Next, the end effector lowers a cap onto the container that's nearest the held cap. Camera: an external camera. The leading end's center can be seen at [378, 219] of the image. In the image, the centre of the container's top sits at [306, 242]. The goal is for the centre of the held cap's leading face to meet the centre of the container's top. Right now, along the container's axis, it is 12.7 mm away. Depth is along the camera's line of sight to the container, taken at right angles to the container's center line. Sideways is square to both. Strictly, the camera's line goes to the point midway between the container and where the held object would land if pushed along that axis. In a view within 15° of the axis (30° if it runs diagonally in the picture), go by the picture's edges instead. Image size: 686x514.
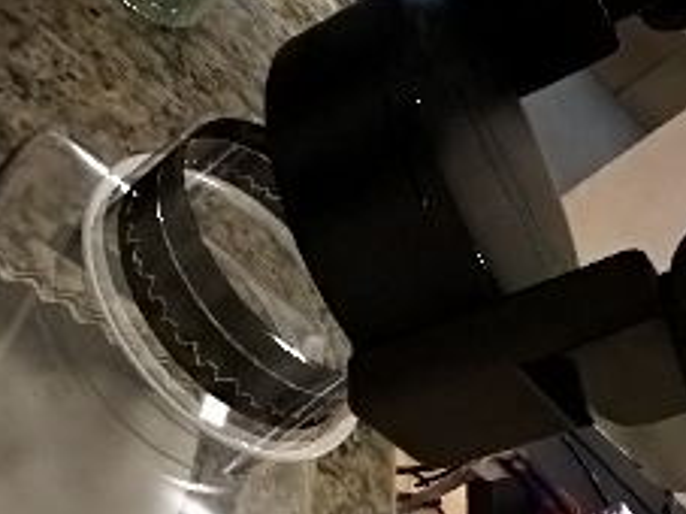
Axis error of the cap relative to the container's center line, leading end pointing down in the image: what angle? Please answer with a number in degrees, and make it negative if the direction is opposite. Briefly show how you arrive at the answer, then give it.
Leading end at [378, 219]
10 mm back along its center line: [441, 191]
If it were straight, that would be at [431, 177]
The difference has a component of 17.3 px down in the image
At about 7.38 px/mm, that's 17.3 / 7.38 = 2.3 mm
Its rear end leans asin(2.3 / 10) = 13° that way, so its leading end points up in the image
Answer: -13
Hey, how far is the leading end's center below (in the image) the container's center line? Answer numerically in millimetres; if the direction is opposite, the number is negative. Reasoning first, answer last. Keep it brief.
Leading end at [378, 219], container at [306, 242]
Gap along the axis ≈ 12.7 mm
Pushed straight on, it lands at [316, 267]
Its miss has a component of 26.2 px down in the image
Scale that way ≈ 6.76 px/mm
Offset = 26.2 / 6.76 = 3.9 mm
Answer: 3.9
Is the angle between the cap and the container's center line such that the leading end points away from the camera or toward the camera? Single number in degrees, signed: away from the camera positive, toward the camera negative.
-2
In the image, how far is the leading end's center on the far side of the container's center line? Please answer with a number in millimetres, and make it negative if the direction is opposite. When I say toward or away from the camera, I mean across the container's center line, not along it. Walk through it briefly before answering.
Leading end at [378, 219], container at [306, 242]
Gap along the axis ≈ 12.7 mm
Pushed straight on, it lands at [316, 267]
Its miss has a component of 8.1 px toward the camera
Scale that way ≈ 3.3 px/mm
Offset = 8.1 / 3.3 = 2.5 mm
Answer: -2.5
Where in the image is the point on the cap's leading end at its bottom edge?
[460, 388]
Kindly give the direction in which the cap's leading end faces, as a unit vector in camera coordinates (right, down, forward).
[-0.83, 0.34, 0.45]
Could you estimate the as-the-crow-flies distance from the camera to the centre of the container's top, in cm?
14.4 cm
